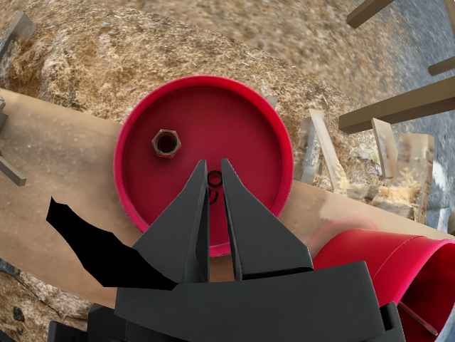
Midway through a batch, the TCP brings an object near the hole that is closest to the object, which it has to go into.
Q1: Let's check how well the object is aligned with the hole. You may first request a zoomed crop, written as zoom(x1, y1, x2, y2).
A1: zoom(150, 140, 250, 240)
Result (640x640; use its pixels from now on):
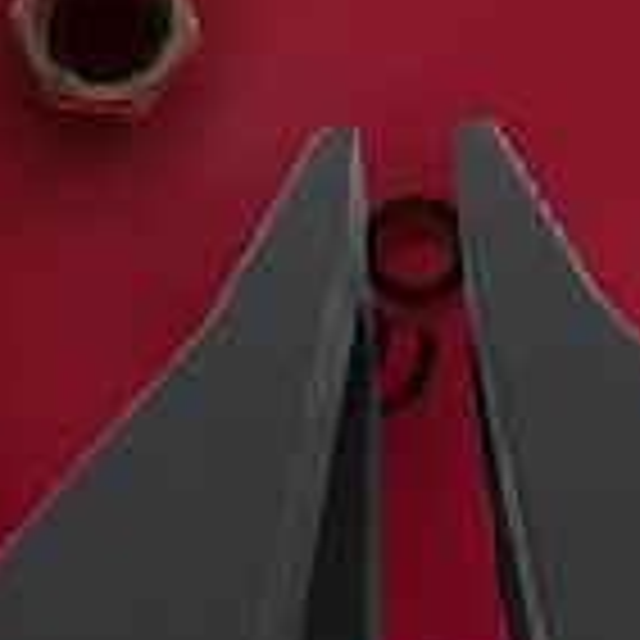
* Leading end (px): [423, 280]
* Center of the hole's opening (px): [364, 348]
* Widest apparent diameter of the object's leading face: 102 px
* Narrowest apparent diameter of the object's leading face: 100 px
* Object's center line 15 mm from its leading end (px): [415, 248]
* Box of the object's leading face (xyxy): [372, 230, 474, 330]
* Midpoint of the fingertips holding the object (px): [410, 175]
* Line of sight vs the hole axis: 8.6°
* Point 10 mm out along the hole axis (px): [379, 356]
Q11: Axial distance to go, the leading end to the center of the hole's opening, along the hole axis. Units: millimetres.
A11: Can't tell exactly from nearly end-on: about 0 to 13 mm. A side view would settle it.
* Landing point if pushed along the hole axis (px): [419, 279]
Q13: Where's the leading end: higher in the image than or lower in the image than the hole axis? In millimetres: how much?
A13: Higher, 6.5 mm
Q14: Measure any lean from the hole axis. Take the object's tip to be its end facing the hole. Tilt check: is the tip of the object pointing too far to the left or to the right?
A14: right
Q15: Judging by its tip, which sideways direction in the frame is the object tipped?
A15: Right
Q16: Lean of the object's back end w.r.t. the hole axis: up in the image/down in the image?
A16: Up
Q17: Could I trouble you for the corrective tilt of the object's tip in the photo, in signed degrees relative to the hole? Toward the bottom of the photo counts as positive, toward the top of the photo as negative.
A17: -11.7°
